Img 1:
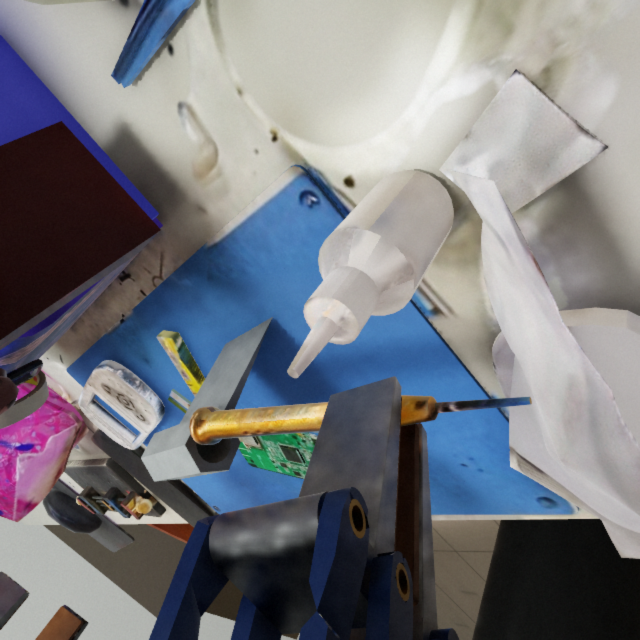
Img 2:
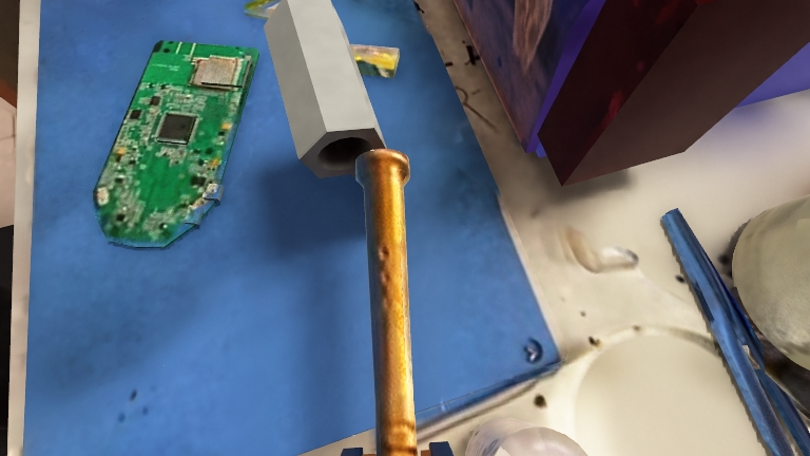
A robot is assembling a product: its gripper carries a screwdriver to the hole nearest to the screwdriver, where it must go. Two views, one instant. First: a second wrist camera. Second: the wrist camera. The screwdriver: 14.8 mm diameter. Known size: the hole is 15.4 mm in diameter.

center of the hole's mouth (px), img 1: [213, 443]
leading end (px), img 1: [202, 426]
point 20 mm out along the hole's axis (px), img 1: [237, 437]
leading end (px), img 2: [382, 157]
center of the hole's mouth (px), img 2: [344, 154]
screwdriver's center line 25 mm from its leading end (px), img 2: [386, 243]
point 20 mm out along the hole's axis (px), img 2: [364, 217]
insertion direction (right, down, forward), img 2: [-0.31, -0.89, 0.35]
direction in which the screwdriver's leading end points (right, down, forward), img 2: [-0.06, -0.96, 0.27]
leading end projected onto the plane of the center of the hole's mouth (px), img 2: [378, 145]
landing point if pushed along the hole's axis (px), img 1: [197, 427]
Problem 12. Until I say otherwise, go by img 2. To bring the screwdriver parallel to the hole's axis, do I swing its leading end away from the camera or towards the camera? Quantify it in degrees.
5° away
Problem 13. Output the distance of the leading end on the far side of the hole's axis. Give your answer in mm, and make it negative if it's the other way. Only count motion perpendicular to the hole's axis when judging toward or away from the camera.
1.0
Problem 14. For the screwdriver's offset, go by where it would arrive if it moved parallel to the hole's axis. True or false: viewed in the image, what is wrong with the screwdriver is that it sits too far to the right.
True
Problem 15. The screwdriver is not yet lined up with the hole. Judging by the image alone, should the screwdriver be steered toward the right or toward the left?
Toward the left
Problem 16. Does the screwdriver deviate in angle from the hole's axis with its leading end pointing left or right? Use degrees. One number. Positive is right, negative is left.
15
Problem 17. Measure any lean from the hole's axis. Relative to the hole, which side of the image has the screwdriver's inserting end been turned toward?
Right
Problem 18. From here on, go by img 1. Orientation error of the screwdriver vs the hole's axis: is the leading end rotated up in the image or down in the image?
up
